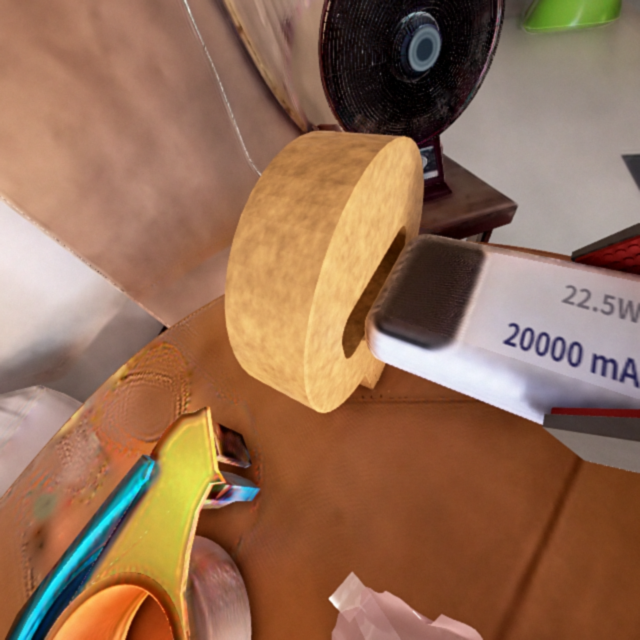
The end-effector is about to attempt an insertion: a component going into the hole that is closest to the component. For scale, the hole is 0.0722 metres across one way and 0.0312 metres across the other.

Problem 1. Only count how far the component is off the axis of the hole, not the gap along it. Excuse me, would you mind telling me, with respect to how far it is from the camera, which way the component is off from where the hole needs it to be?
Too far from the camera
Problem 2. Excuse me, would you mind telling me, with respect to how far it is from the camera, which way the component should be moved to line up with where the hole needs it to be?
Nearer the camera
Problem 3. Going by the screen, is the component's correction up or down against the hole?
The correction is down on the screen.
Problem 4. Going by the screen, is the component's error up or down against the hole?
The error is up on the screen.
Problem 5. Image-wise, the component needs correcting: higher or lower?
Lower
